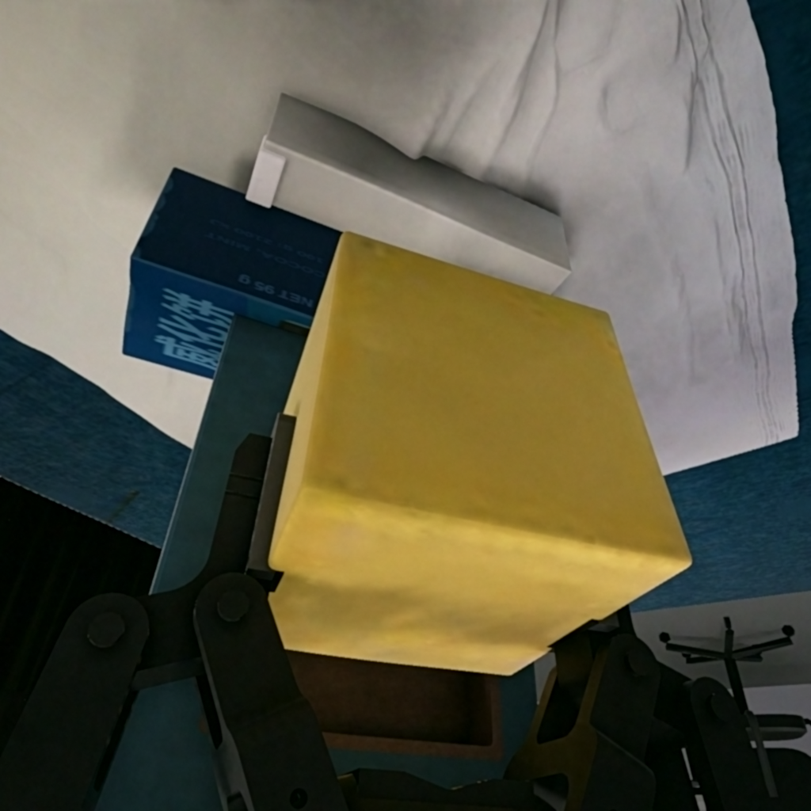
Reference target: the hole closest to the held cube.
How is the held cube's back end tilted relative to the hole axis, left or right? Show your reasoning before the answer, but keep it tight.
Leading end at (386, 536)
50 mm back along its center line: (455, 432)
If it were straight, that would be at (475, 454)
The difference has a component of 18.1 px left
At about 4.02 px/mm, that's 18.1 / 4.02 = 4.5 mm
Its back end leans asin(4.5 / 50) = 5° that way, so its leading end points right
Final answer: Left
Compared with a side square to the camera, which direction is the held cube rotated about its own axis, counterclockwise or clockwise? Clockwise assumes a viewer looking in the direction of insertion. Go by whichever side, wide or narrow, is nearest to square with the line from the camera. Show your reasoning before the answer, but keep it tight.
Across its leading end, its midline runs from (263, 513) to (498, 556)
Square to the camera, that would run from (287, 467) to (490, 607)
So it's rolled about 28° counterclockwise
Final answer: Counterclockwise
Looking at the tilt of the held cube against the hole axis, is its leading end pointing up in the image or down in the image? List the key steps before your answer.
Leading end at (386, 536)
50 mm back along its center line: (455, 432)
If it were straight, that would be at (475, 454)
The difference has a component of 18.6 px up in the image
At about 3.81 px/mm, that's 18.6 / 3.81 = 4.9 mm
Its back end leans asin(4.9 / 50) = 6° that way, so its leading end points down in the image
Final answer: Down
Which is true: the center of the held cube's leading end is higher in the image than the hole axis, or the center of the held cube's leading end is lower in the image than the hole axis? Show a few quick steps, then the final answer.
Leading end at (386, 536), hole at (375, 589)
Gap along the axis ≈ 13.5 mm
Pushed straight in, it lands at (369, 552)
Its miss has a component of 35.9 px up in the image
Scale that way ≈ 3.28 px/mm
Offset = 35.9 / 3.28 = 10.9 mm
Final answer: Higher
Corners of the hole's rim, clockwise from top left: (270, 446), (482, 501), (493, 750), (214, 720)
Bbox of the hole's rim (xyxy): [214, 446, 493, 750]
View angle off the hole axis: 28°
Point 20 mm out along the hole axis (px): (403, 567)
